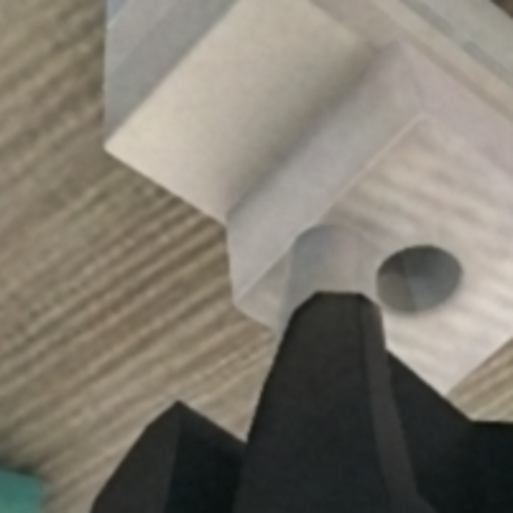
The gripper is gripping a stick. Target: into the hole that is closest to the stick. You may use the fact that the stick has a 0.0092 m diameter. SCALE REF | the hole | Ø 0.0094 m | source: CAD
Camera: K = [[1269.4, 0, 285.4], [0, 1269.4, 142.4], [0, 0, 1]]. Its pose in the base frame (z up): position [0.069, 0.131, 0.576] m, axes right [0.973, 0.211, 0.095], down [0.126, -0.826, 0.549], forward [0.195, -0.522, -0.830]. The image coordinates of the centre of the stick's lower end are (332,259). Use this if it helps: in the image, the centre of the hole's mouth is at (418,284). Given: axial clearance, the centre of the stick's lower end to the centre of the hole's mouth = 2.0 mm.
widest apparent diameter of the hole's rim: 90 px
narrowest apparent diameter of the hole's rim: 68 px
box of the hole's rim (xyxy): [373, 248, 462, 318]
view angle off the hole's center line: 41°
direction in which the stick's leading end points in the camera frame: [0.09, -0.51, 0.86]
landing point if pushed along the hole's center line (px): (329,247)
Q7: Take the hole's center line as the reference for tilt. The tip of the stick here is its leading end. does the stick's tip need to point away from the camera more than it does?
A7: no
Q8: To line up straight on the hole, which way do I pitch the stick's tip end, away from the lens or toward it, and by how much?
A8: Toward the lens, 5°
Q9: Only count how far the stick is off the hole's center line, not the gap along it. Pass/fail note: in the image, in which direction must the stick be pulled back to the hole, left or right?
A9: Right
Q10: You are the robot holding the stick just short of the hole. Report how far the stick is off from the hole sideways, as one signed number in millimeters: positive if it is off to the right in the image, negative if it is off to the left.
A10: -8 mm
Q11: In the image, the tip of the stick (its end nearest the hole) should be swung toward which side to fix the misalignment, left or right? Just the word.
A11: left
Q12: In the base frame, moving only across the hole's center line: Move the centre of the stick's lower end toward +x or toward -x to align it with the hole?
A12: +x
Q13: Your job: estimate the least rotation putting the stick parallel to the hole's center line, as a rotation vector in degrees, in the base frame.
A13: [1, 11, 0]
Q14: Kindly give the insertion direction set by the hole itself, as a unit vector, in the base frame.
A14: [0.00, 0.00, -1.00]
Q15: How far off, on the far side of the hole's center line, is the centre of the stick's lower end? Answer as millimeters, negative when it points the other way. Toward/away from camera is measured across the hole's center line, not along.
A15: -8
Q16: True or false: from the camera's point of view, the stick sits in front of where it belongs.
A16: True
